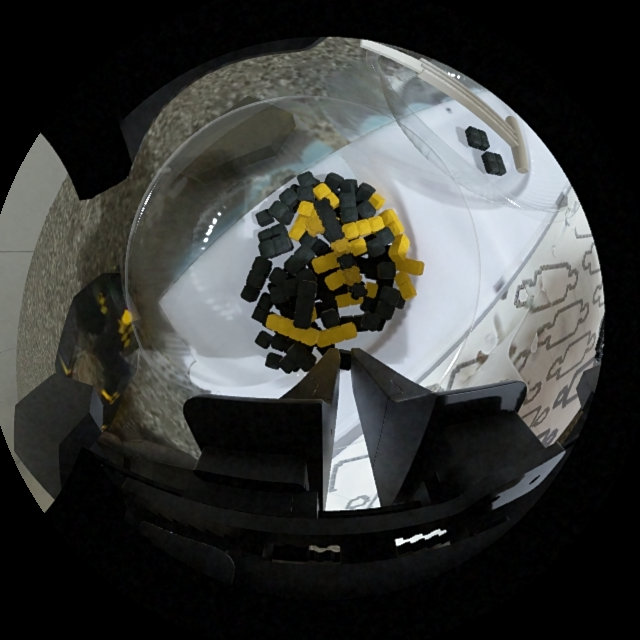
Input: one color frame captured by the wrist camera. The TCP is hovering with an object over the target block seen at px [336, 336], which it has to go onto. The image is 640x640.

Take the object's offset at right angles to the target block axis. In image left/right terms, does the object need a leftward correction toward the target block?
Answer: Yes
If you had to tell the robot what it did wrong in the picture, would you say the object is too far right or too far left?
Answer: I'd say it's too far right.
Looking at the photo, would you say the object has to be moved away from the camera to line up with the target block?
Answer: No
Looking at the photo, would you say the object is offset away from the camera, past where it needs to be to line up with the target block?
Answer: Yes
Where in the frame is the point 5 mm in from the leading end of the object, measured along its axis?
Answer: (344, 360)
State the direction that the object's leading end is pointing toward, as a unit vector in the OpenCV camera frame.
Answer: [0.01, -0.14, 0.99]
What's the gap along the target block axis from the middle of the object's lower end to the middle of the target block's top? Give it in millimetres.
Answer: Can't tell exactly from nearly end-on: about 0 to 7 mm. A side view would help.
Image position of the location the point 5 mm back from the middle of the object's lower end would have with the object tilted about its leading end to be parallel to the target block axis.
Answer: (343, 360)
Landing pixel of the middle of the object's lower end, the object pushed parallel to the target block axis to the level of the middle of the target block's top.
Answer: (343, 355)
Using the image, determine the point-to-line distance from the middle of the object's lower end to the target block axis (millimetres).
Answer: 11 mm
